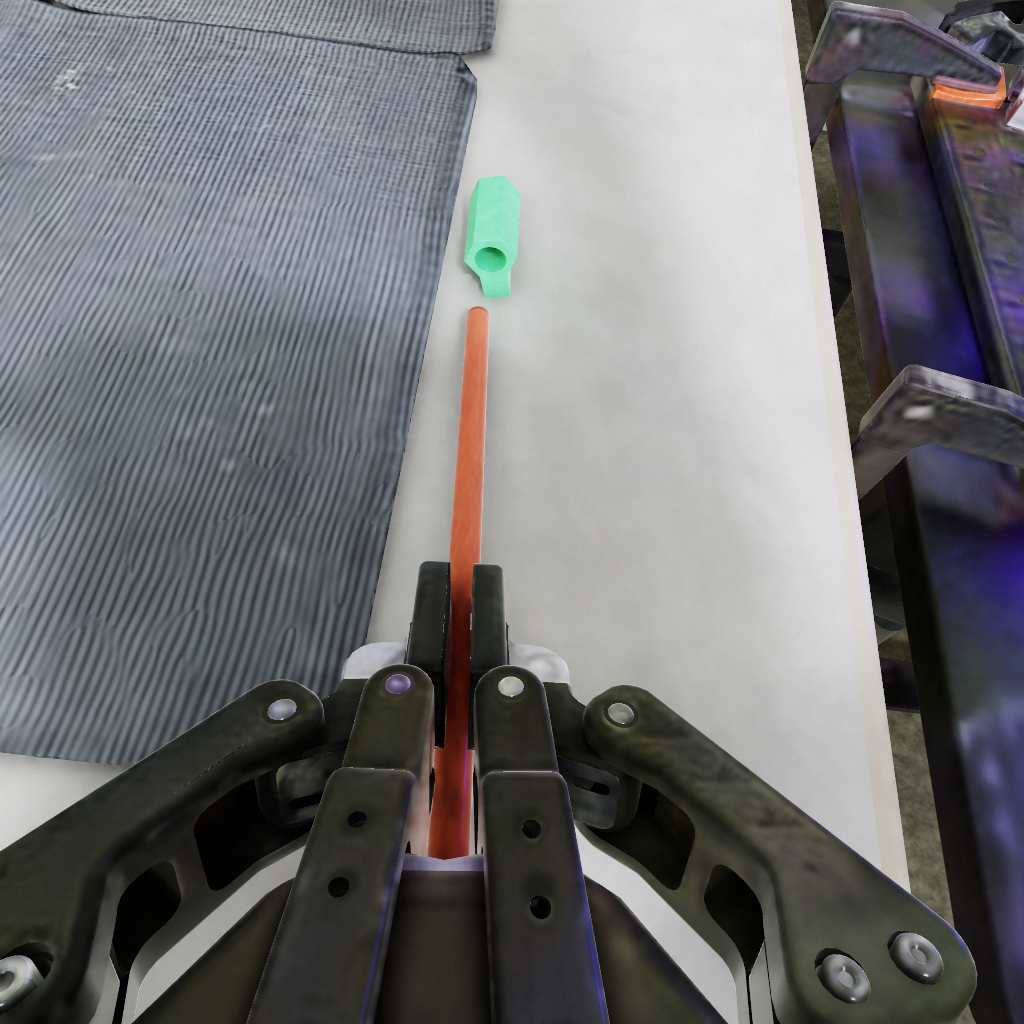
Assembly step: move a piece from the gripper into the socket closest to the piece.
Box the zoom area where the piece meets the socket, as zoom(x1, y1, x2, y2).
zoom(430, 210, 590, 370)
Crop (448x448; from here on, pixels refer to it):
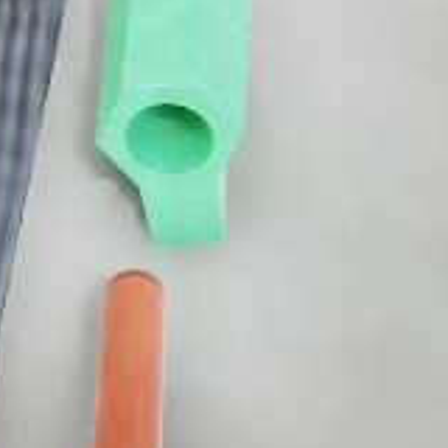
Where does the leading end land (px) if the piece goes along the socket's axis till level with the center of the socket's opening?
(145, 169)
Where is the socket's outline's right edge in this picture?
(213, 144)
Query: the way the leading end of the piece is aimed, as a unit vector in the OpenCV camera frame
[0.00, -0.76, 0.66]
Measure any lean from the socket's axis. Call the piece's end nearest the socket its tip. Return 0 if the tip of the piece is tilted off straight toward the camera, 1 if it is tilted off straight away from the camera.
1
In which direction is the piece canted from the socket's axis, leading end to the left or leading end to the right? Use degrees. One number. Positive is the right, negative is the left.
-1
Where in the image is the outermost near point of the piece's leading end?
(137, 267)
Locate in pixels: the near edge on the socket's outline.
(172, 104)
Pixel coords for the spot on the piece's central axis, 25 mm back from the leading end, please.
(128, 413)
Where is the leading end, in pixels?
(135, 295)
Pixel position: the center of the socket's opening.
(169, 139)
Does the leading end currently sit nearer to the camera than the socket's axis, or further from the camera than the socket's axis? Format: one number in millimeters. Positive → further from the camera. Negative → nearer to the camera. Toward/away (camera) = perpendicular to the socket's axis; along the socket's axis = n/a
5.5
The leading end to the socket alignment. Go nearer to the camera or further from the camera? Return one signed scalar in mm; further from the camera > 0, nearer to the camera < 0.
-5.5
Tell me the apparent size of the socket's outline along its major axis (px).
89 px
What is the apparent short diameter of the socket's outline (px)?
69 px
